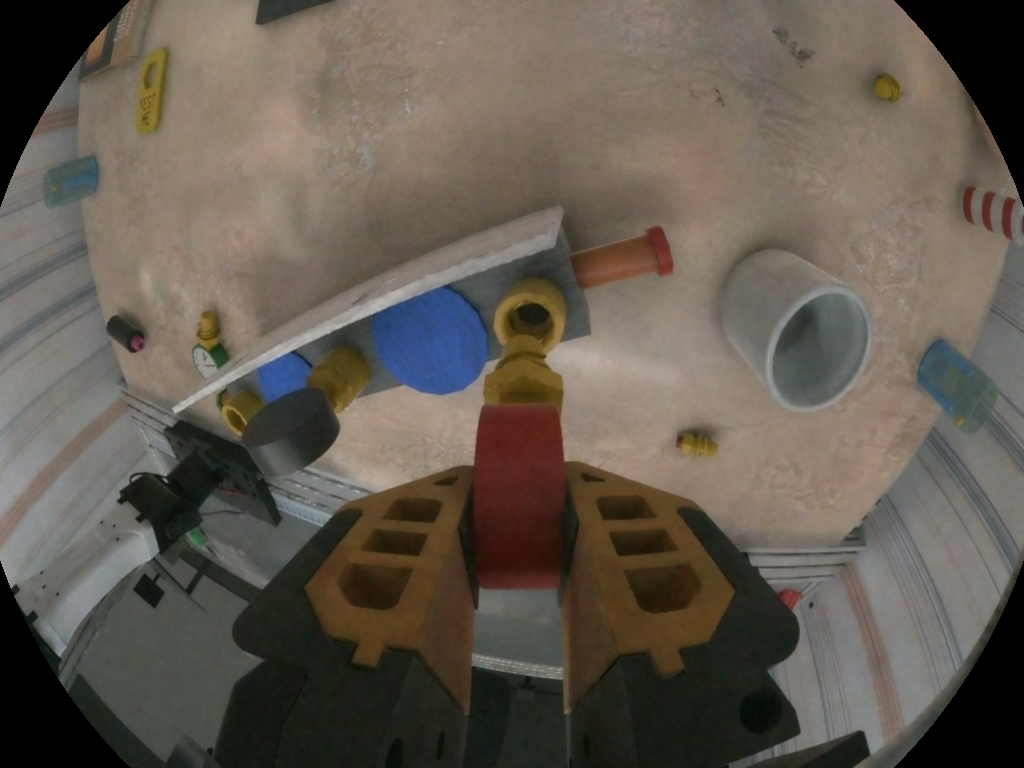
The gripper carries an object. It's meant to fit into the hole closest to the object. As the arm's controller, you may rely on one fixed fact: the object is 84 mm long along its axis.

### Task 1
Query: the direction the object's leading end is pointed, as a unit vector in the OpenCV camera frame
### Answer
[0.02, -0.69, 0.72]

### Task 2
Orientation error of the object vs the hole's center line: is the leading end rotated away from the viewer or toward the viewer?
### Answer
Toward

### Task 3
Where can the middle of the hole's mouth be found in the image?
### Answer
[528, 326]

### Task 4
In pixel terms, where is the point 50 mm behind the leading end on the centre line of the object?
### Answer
[523, 464]

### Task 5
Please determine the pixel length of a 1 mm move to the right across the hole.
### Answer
2.4

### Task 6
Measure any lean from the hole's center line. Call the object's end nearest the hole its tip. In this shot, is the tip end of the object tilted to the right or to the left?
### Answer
It's tilted to the left.

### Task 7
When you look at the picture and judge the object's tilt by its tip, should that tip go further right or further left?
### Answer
The tip should go further right.

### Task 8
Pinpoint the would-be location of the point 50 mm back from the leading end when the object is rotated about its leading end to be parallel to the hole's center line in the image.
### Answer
[497, 437]

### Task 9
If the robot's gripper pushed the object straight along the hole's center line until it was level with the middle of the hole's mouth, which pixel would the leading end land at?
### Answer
[529, 326]

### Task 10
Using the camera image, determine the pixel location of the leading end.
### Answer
[523, 348]
